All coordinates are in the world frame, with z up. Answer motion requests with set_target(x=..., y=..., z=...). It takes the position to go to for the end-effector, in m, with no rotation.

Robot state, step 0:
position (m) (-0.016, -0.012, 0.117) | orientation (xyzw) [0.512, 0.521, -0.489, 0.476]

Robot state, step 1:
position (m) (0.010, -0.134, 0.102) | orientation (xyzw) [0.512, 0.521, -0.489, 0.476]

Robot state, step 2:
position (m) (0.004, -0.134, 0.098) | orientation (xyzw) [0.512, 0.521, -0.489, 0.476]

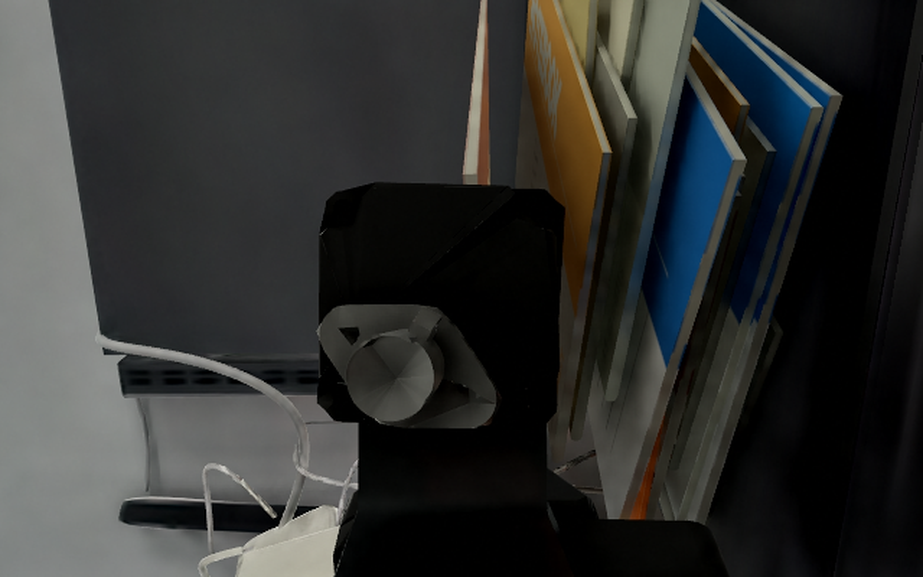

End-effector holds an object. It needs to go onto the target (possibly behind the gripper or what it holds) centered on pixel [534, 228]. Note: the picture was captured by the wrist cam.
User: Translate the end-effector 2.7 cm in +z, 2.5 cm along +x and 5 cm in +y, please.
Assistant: set_target(x=0.029, y=-0.084, z=0.125)
